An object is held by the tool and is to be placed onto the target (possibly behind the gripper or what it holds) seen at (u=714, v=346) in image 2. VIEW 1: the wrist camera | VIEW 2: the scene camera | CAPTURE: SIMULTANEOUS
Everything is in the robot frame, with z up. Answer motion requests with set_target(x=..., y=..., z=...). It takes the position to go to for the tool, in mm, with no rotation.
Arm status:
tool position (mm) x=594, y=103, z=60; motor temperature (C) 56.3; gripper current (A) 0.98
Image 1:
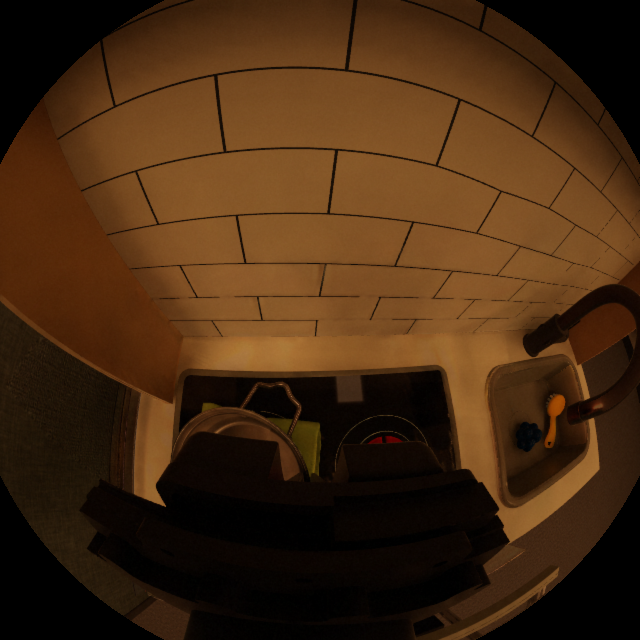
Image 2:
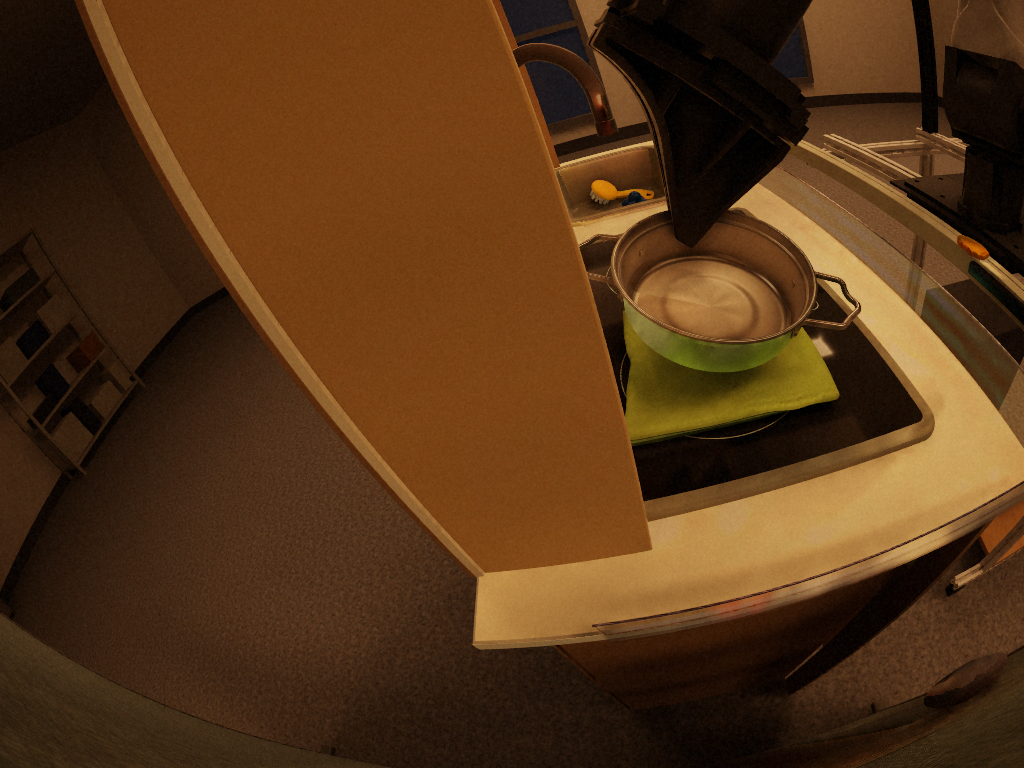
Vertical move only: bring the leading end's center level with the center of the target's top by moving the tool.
set_target(x=594, y=103, z=36)
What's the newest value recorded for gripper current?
0.98 A
